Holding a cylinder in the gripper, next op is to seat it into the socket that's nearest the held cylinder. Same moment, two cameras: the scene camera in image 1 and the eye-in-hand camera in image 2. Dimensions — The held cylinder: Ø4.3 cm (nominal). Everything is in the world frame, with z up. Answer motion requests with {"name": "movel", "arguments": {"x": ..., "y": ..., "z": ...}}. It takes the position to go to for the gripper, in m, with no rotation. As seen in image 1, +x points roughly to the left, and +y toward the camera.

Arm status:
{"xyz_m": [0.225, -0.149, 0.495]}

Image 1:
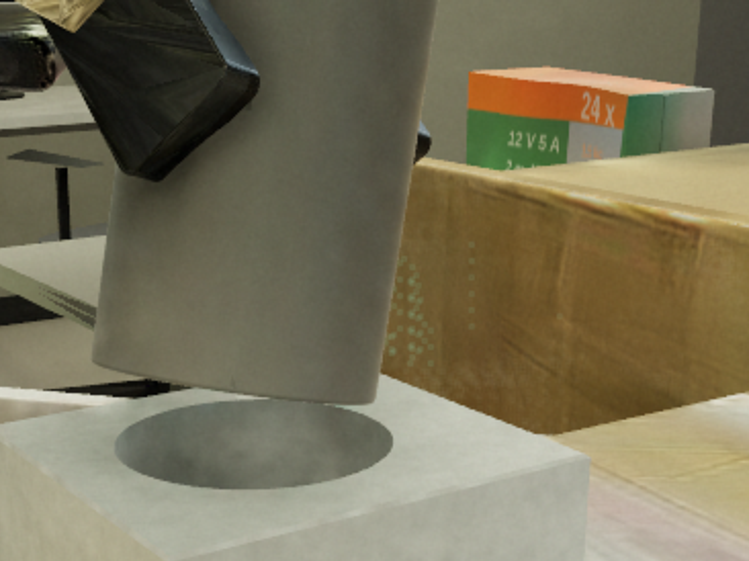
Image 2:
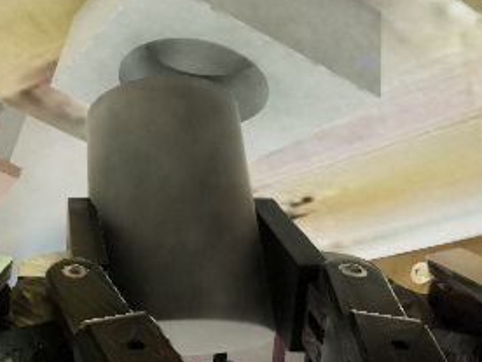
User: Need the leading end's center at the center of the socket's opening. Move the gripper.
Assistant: {"name": "movel", "arguments": {"x": 0.222, "y": -0.155, "z": 0.484}}

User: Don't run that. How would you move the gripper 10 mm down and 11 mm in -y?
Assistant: {"name": "movel", "arguments": {"x": 0.225, "y": -0.160, "z": 0.485}}
